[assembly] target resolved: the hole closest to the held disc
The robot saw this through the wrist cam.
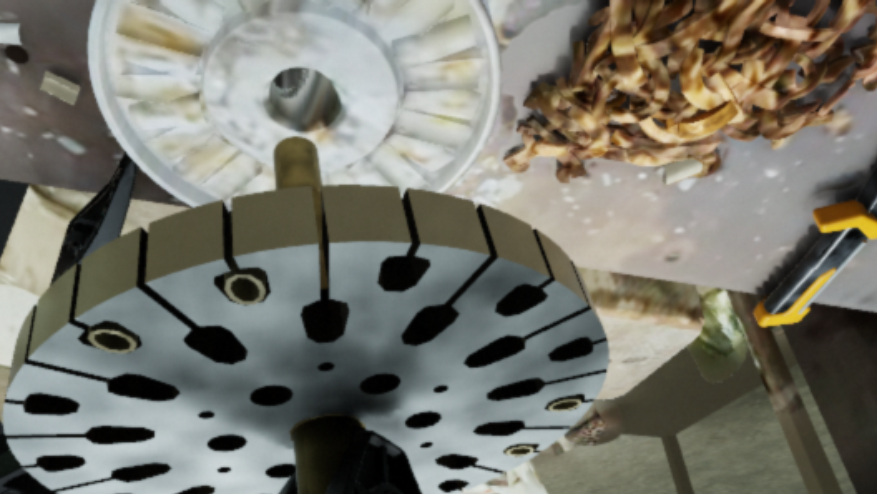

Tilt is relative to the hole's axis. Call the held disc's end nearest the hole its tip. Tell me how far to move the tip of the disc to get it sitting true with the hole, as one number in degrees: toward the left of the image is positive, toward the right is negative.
-7°
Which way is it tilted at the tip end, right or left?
left
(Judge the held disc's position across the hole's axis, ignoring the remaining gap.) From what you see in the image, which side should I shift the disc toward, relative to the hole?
The right
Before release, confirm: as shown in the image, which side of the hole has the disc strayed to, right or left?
Left
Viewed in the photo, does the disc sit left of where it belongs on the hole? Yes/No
Yes
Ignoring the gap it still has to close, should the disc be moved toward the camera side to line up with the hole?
No
